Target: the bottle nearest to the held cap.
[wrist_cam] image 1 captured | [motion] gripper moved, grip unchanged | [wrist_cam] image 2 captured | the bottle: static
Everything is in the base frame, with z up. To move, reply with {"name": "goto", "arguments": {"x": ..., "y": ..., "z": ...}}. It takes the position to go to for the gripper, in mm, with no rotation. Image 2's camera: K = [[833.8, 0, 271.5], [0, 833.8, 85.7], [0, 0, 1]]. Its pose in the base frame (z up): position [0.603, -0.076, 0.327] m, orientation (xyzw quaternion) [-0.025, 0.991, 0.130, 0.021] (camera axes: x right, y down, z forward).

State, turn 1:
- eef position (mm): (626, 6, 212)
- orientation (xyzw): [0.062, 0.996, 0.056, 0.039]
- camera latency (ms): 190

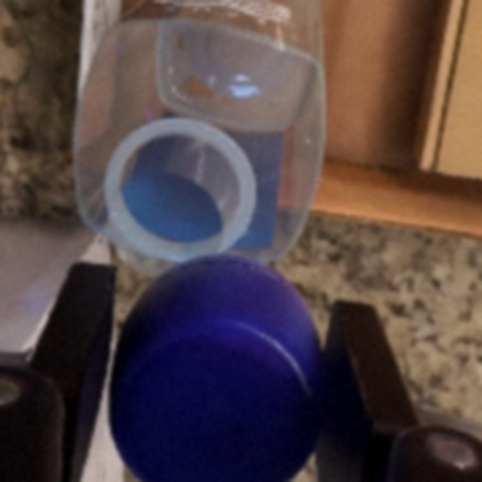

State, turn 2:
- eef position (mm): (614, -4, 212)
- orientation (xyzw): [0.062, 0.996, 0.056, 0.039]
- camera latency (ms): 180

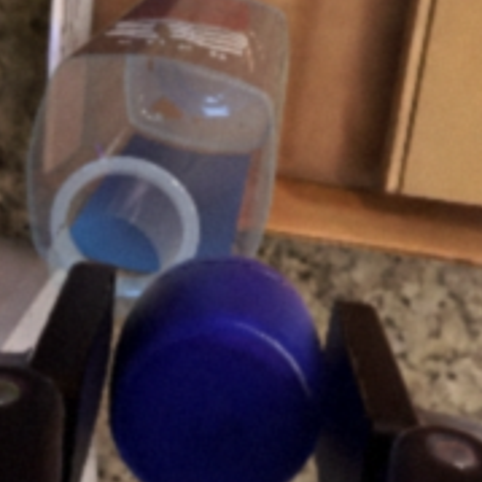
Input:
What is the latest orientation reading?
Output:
[0.062, 0.996, 0.056, 0.039]
